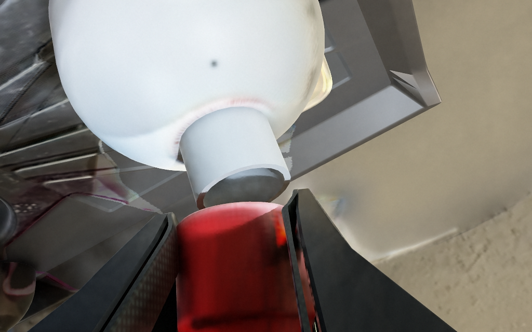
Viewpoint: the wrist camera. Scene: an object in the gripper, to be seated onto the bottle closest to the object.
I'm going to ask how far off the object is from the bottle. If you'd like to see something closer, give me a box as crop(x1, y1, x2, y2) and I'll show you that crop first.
crop(100, 82, 350, 332)
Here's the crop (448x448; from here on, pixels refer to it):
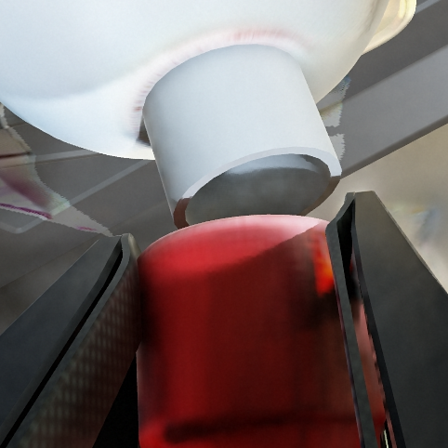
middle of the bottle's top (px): (259, 197)
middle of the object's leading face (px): (248, 252)
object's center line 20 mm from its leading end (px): (263, 418)
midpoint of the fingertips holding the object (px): (254, 265)
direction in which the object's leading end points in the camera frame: [-0.11, -0.90, 0.43]
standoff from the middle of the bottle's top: 7.1 mm
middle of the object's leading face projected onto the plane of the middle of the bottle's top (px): (232, 204)

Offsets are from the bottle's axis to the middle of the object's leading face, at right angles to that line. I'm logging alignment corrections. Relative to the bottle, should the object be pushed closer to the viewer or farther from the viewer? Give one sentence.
It should be pushed farther from the viewer.

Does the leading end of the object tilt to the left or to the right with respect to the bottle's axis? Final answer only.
right

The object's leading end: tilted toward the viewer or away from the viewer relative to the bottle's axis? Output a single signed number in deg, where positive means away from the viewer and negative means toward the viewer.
-4
